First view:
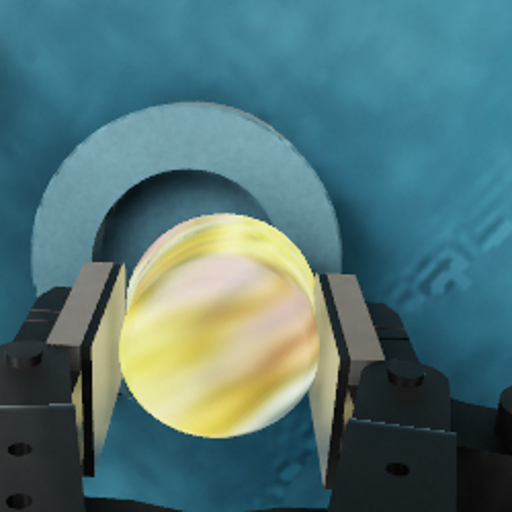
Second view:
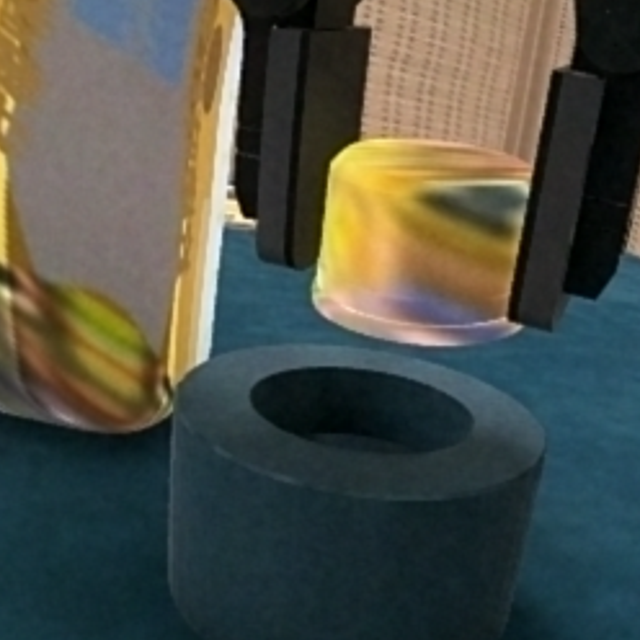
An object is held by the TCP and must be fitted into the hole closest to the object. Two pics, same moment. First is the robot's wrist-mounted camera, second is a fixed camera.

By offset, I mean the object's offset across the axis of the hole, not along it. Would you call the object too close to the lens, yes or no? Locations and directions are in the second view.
Yes
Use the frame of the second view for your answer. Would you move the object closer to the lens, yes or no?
No
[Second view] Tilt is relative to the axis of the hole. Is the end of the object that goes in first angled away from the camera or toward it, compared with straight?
away
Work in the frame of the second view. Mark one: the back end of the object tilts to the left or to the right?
left
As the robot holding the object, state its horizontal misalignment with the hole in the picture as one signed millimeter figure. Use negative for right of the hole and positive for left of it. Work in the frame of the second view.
-6.9 mm
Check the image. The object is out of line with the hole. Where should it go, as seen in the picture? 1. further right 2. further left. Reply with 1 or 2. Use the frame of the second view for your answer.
2
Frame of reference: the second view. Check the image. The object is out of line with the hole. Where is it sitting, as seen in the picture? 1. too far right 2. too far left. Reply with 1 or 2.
1
